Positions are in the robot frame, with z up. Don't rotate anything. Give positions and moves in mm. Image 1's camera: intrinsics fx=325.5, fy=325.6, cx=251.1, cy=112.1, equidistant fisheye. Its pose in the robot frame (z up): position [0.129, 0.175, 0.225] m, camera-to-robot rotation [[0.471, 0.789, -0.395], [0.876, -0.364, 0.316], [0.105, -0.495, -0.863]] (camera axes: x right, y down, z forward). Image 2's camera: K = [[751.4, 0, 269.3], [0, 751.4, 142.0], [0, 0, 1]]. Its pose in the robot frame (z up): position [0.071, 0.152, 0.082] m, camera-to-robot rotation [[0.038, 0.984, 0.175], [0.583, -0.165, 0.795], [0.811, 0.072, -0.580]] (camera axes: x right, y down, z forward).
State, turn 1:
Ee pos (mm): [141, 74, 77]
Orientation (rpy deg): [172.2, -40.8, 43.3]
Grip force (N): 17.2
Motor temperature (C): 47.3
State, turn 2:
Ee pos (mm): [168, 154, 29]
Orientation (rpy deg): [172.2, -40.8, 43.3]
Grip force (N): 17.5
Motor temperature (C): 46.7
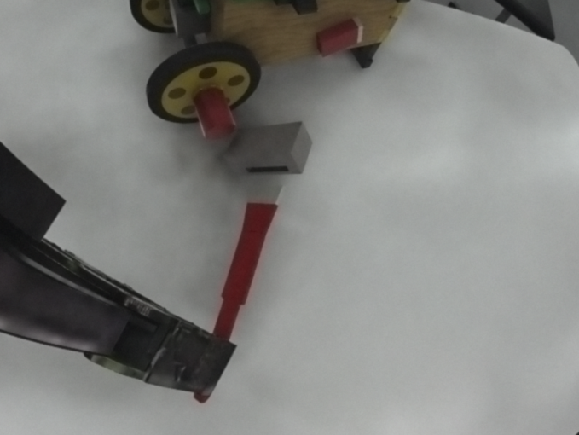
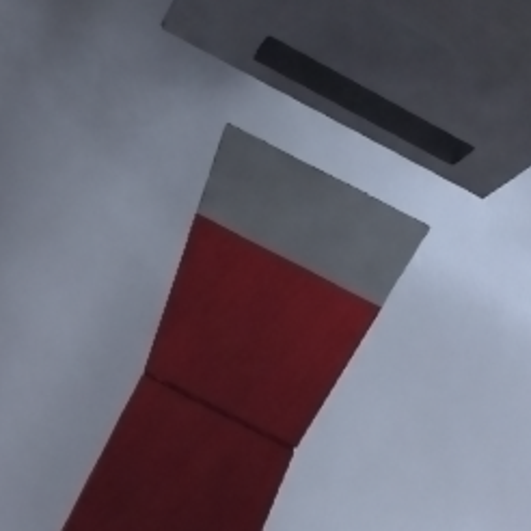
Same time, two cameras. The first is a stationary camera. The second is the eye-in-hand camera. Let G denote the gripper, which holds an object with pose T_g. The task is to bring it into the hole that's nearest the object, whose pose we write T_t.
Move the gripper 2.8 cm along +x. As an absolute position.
[196, 154, 29]

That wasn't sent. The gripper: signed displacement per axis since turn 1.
[27, 80, -48]

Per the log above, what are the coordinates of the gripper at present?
[168, 154, 29]
